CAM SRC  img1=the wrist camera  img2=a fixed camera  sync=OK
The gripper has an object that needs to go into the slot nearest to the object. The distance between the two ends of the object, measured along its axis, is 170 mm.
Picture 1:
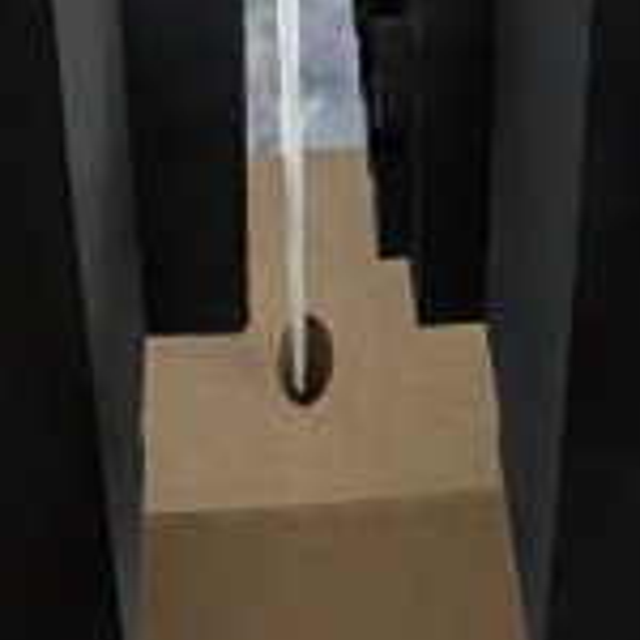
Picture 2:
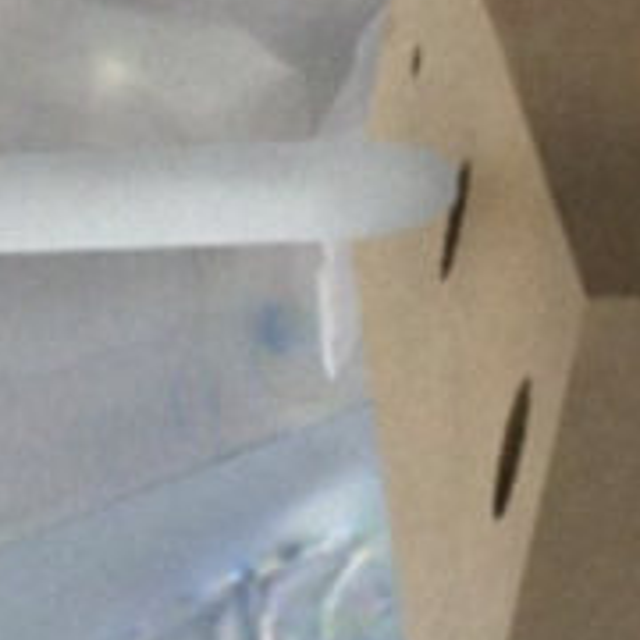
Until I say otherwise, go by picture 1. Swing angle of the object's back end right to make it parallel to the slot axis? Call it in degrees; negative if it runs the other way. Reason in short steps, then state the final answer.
Leading end at (299, 382)
20 mm back along its center line: (290, 77)
If it were straight, that would be at (282, 97)
The difference has a component of 9.2 px right
At about 18.06 px/mm, that's 9.2 / 18.06 = 0.5 mm
Its back end leans asin(0.5 / 20) = 1° that way, so its leading end points left
So: -1
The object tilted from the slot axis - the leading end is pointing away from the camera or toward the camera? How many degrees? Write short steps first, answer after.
If it were straight, the object would be seen about 52° from end-on
It's seen about 60° from end-on
Its back end leans 60 - 52 = 8° away from the camera, so its leading end points toward the camera
So: Toward, 8°
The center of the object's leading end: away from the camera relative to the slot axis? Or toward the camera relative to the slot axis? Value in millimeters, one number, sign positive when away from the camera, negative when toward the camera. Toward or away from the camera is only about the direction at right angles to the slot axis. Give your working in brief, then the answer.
Picture 1: leading end at (299, 382), slot at (305, 359)
Picture 2: leading end at (457, 185), slot at (455, 220)
Let g be the gap along the axis, d the offset away from picture 1's camera, and s the offset to the right in picture 1
s ≈ -0.4 mm
In picture 1 it looks -1.4 mm out along the axis: 0.8 g + 0.61 d = -1.4
In picture 2 it looks -2.1 mm across the axis (down is positive): 0.83 d - 0.56 s = -2.1
Solving: g = 0.4 mm, d = -2.8 mm
So: -2.8
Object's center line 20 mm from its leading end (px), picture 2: (129, 199)
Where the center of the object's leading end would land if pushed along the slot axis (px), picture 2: (464, 185)
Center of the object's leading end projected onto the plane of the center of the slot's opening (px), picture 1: (300, 388)
